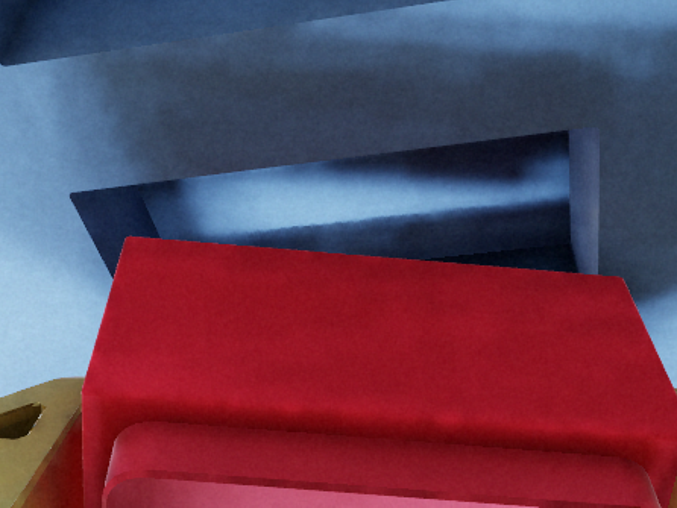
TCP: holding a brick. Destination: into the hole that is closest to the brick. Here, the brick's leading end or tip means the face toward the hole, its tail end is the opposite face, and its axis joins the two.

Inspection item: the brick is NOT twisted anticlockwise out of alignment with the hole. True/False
True

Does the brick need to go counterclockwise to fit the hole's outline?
Yes

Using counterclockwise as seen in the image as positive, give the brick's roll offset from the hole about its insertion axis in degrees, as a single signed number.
-17

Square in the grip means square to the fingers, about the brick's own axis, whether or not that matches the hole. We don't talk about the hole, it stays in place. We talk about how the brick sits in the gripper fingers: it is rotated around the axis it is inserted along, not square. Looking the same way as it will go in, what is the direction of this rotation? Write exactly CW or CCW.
CW

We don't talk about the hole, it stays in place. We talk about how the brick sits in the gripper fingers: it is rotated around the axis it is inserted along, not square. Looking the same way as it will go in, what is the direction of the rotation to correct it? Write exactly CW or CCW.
CCW

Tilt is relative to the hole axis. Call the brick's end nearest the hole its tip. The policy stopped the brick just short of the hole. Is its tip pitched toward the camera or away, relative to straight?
Its tip is pitched away from the camera.

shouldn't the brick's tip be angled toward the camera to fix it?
yes

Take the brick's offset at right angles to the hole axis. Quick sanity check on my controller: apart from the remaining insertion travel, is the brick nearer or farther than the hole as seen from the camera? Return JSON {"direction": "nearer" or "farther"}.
{"direction": "farther"}
